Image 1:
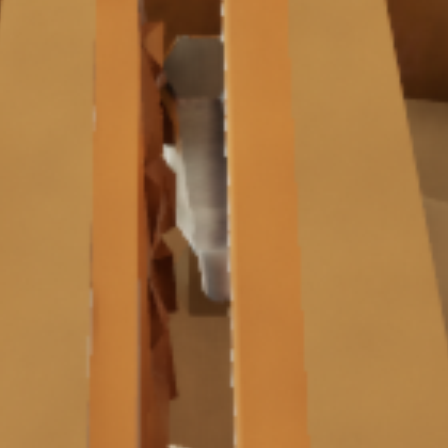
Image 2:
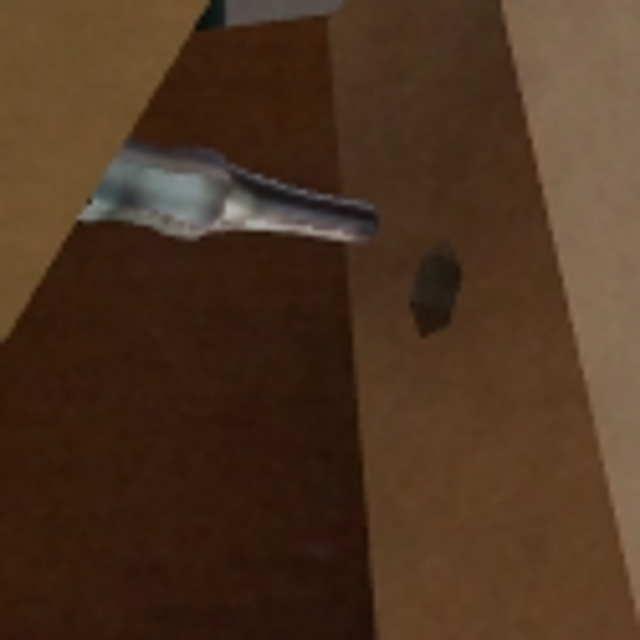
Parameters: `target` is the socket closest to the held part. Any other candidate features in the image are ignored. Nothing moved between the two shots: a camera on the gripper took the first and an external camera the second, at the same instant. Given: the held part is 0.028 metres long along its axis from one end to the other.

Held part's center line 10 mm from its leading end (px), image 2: (211, 196)
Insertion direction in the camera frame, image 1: [0.03, 0.58, 0.81]
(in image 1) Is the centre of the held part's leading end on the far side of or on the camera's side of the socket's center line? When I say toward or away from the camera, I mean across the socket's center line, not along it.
Camera's side
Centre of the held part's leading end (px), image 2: (371, 225)
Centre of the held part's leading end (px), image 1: (221, 287)
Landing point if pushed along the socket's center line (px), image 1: (218, 322)
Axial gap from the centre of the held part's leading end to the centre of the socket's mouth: 6 mm
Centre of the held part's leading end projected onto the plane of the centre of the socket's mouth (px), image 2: (457, 245)
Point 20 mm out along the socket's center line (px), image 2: (115, 218)
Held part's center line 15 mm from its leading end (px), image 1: (210, 181)
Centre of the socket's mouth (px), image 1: (212, 278)
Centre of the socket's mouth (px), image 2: (435, 288)
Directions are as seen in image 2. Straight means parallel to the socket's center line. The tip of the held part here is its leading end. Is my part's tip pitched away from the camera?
Yes.
